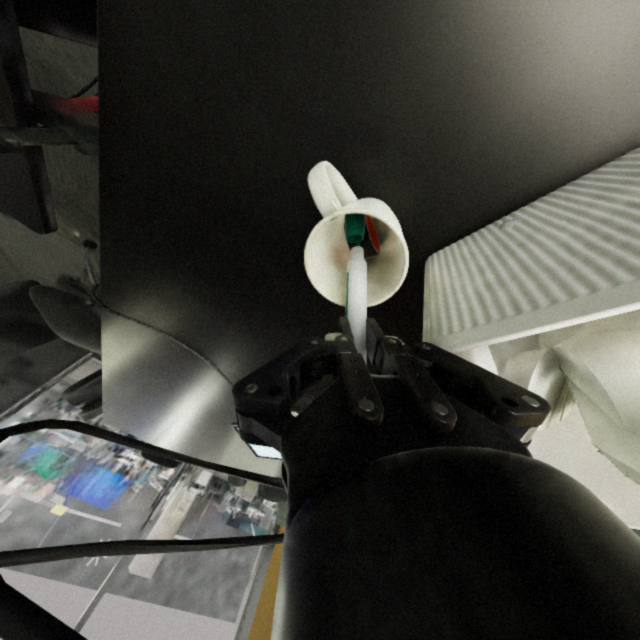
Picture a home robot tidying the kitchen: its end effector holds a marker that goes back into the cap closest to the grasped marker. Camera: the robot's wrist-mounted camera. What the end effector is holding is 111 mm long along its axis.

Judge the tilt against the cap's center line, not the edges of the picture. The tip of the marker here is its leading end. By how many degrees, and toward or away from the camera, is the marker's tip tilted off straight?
6 degrees, away from the camera.
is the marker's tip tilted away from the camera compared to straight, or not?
yes
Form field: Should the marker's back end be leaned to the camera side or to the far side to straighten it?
The back end should be leaned 6° to the far side.
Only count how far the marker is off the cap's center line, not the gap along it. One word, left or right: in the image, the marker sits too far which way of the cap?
right
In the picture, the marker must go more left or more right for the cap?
More left
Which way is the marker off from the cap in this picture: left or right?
right
